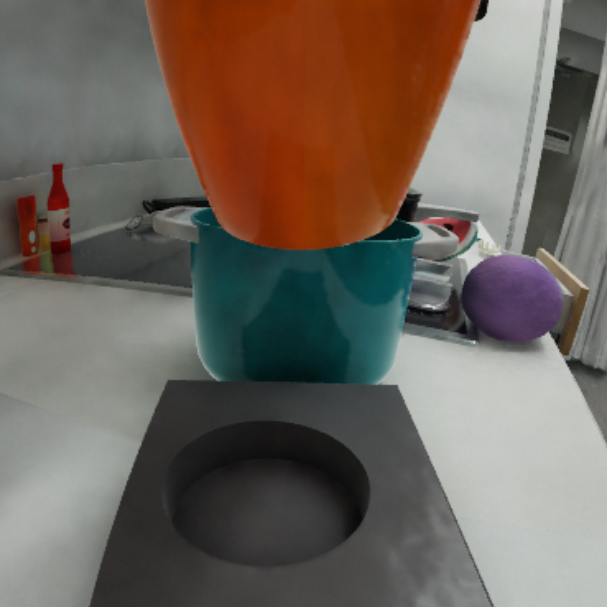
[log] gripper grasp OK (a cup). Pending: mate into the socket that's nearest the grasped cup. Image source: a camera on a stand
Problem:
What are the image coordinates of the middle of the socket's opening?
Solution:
(265, 481)
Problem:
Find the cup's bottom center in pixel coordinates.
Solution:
(307, 204)
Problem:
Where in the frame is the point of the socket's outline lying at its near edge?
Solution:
(264, 567)
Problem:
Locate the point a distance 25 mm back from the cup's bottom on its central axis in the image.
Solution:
(307, 121)
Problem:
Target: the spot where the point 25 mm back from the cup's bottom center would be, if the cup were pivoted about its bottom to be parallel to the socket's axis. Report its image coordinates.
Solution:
(317, 118)
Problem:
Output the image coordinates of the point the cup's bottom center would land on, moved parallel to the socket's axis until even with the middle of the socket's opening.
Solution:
(292, 416)
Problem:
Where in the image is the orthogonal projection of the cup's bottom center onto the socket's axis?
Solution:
(271, 219)
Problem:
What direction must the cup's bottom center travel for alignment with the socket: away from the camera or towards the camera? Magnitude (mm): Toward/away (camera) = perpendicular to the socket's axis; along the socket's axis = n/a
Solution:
33.3 mm towards
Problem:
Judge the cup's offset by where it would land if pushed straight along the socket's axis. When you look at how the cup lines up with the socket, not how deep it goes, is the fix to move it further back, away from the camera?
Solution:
No
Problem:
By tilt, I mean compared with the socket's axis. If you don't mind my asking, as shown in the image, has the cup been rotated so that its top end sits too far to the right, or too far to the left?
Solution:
Its top end sits 6° too far to the left.
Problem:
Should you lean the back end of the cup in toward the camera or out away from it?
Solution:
away
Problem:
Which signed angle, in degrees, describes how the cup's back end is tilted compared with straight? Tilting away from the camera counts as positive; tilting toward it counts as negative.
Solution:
-20°
